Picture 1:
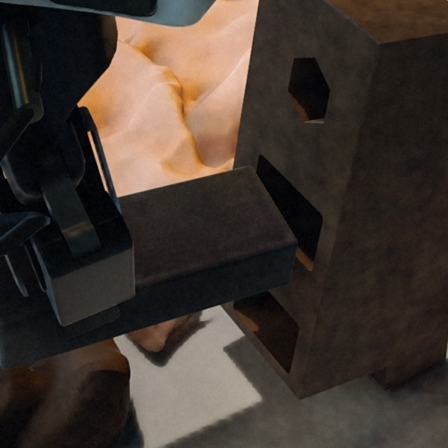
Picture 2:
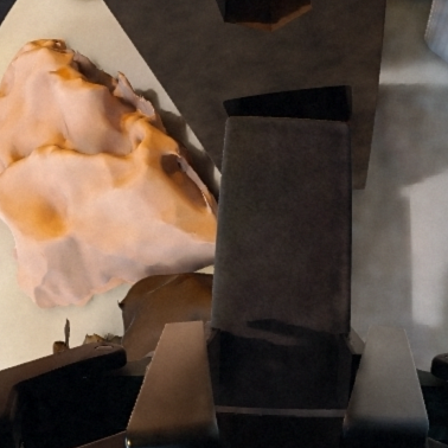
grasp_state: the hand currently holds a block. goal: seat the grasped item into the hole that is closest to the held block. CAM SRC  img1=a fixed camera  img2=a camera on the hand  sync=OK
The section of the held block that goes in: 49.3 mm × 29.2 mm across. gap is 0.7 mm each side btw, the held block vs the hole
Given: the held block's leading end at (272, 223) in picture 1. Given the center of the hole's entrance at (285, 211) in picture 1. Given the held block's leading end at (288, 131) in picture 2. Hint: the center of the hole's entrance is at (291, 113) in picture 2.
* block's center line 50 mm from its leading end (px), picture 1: (164, 253)
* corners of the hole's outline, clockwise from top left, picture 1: (259, 151), (323, 216), (311, 273), (249, 207)
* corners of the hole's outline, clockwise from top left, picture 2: (221, 100), (352, 84), (351, 128), (240, 140)
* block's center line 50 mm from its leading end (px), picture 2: (283, 246)
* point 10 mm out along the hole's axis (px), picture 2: (292, 133)
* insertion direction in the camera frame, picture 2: [-0.04, -0.98, 0.21]
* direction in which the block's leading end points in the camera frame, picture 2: [0.05, -0.99, 0.09]
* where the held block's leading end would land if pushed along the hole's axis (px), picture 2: (287, 124)
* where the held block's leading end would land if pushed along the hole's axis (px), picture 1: (279, 221)
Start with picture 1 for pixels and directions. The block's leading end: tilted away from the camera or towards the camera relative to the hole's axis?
towards
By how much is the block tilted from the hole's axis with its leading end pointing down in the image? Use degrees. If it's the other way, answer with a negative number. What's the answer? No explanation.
0
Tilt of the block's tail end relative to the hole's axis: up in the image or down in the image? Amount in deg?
0°
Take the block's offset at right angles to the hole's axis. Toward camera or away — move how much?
7 mm toward the camera.
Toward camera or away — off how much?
7 mm away from the camera.
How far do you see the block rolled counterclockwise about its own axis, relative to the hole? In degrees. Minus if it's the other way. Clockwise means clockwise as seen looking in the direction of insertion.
-9
